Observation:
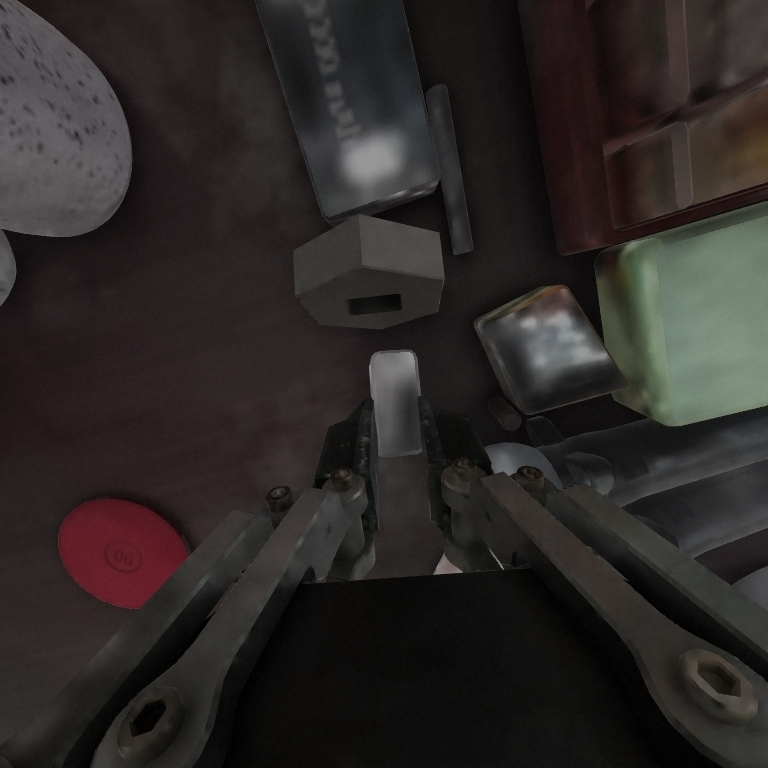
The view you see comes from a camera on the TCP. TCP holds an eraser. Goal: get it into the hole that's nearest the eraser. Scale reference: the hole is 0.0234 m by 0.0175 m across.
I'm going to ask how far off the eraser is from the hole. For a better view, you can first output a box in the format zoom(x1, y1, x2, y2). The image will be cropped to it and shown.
zoom(250, 230, 500, 480)
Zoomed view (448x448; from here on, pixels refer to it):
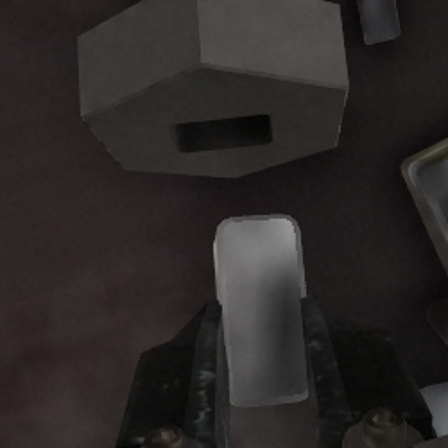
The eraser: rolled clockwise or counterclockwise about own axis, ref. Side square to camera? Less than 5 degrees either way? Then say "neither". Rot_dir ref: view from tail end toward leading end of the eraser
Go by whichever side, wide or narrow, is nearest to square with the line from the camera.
Clockwise
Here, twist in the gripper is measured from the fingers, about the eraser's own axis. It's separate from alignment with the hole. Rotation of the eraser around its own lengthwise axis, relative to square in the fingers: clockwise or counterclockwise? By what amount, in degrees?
8 degrees clockwise
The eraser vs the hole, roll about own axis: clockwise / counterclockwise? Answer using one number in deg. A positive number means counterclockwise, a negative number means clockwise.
-10
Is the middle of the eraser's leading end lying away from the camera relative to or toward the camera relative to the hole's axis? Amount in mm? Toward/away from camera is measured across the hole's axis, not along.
4 mm away
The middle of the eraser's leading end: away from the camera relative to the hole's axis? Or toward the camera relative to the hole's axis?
Away
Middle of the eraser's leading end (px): (254,221)
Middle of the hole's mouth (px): (221,134)
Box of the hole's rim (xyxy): [164, 113, 272, 153]
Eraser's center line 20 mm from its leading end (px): (261,306)
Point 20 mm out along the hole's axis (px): (228,218)
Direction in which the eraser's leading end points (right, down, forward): [-0.08, -0.98, 0.18]
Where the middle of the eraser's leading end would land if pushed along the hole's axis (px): (246,139)
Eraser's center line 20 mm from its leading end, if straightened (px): (261,306)
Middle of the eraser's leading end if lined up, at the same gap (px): (228,219)
